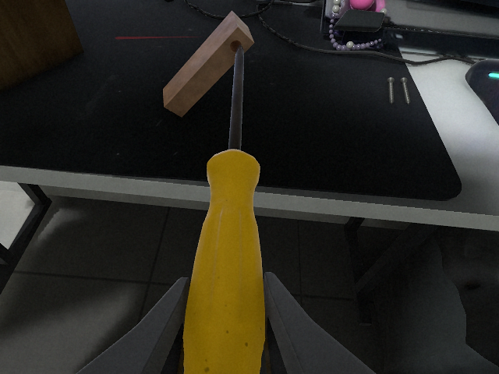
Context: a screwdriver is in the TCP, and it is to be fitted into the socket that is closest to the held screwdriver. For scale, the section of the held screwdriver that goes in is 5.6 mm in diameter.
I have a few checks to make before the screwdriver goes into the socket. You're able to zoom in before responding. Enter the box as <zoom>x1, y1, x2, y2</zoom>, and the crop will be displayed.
<zoom>180, 0, 280, 100</zoom>
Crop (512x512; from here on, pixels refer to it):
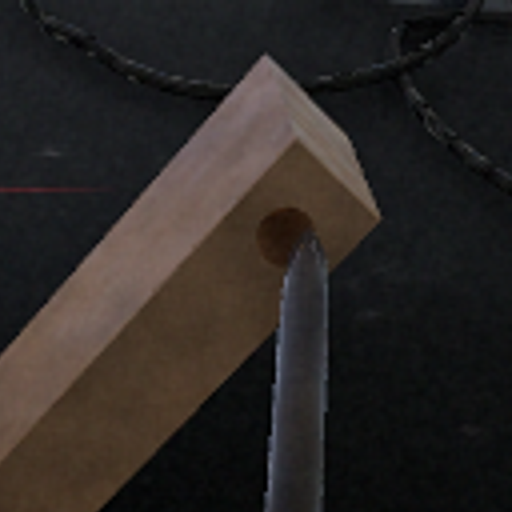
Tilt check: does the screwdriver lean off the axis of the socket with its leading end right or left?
Right
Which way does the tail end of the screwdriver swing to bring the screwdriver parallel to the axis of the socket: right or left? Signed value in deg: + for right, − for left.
11
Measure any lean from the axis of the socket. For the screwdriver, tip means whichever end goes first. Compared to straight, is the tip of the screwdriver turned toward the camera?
No
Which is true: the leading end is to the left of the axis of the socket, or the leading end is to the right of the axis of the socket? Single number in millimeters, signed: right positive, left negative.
3.1
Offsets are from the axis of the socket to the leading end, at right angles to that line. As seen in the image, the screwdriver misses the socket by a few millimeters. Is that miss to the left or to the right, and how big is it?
To the right, 3.1 mm
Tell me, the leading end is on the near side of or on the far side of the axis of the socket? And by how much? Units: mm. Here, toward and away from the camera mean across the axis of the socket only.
0.8 mm to the near side
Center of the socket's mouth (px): [286, 237]
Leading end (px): [308, 231]
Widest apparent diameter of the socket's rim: 62 px
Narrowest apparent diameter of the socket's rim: 57 px
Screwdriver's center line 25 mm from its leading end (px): [302, 333]
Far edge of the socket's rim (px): [295, 264]
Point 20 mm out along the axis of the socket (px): [312, 316]
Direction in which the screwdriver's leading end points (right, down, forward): [0.01, -0.79, 0.61]
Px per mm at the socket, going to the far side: 7.0
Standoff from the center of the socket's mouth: 2.4 mm
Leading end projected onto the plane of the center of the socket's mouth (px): [305, 223]
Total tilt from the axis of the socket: 12°
